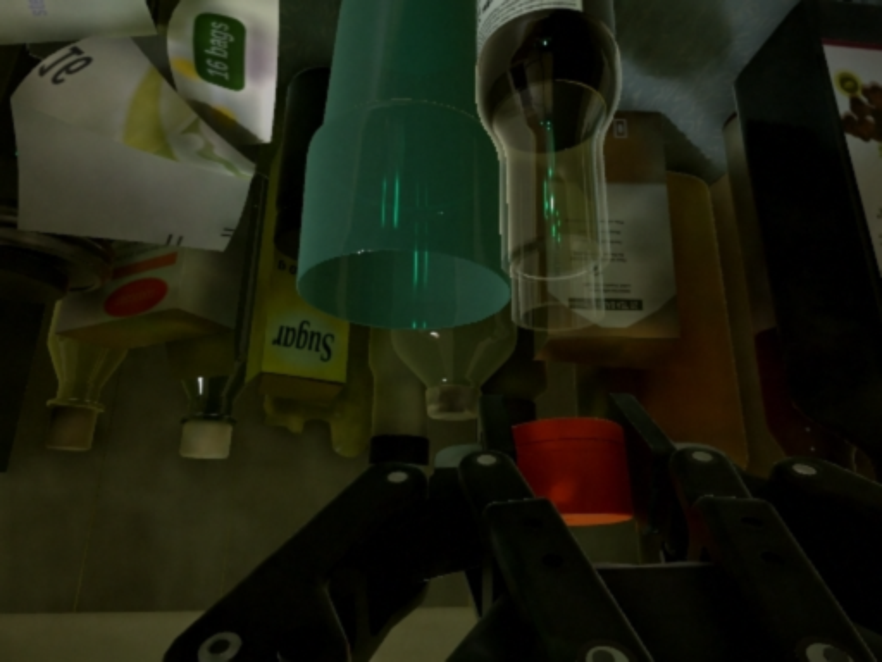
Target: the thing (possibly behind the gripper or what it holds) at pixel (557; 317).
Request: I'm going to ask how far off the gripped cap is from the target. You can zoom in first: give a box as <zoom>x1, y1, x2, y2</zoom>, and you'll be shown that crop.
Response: <zoom>450, 220, 810, 580</zoom>
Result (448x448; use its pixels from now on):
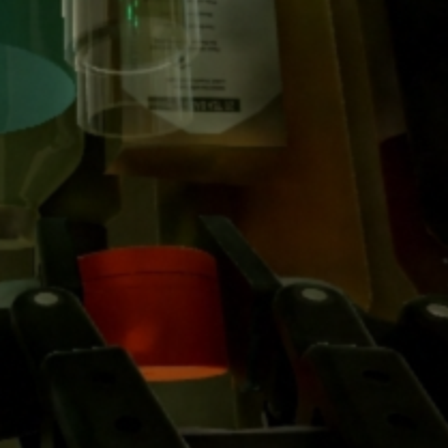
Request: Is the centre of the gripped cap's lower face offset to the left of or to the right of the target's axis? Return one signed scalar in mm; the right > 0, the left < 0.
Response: -0.4
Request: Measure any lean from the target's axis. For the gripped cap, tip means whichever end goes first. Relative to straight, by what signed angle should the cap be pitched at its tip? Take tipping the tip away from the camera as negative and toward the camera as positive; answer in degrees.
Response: +5°
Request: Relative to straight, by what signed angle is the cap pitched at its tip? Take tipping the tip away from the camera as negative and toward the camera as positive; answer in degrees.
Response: -5°
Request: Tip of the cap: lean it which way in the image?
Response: Right
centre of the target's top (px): (134, 120)
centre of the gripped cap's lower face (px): (138, 264)
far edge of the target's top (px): (134, 138)
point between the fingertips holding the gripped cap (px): (128, 256)
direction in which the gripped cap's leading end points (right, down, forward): [-0.01, -0.92, 0.40]
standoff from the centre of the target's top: 32.7 mm
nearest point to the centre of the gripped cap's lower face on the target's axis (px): (141, 265)
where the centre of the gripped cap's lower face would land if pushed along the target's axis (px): (132, 120)
